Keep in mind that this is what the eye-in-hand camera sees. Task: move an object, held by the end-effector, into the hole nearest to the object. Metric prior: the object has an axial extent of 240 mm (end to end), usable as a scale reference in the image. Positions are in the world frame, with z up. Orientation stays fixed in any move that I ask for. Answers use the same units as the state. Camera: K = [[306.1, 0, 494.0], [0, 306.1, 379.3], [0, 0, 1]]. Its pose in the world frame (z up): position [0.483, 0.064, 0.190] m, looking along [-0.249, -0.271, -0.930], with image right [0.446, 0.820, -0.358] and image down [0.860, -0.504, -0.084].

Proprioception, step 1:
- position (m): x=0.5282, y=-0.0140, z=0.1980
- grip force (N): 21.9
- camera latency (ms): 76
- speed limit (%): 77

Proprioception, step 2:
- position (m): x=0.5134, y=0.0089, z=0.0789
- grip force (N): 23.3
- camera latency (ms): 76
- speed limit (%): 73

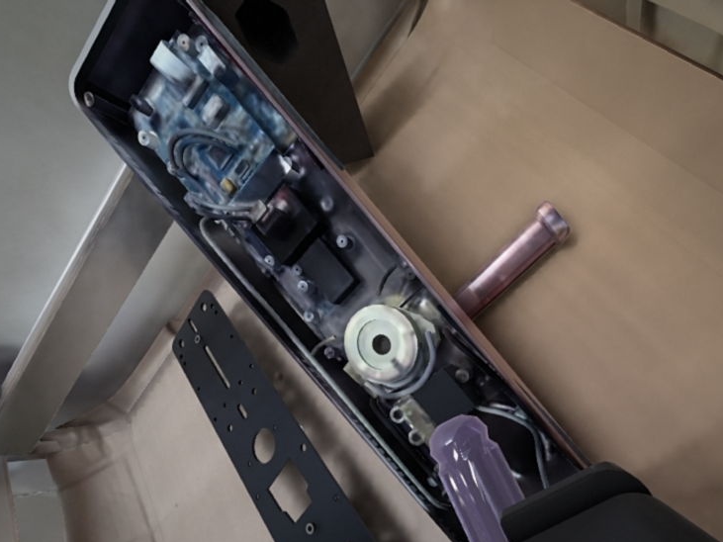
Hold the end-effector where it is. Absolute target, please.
x=0.5134, y=0.0089, z=0.0789
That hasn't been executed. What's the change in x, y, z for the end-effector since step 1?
x=-0.0148, y=0.0229, z=-0.1191
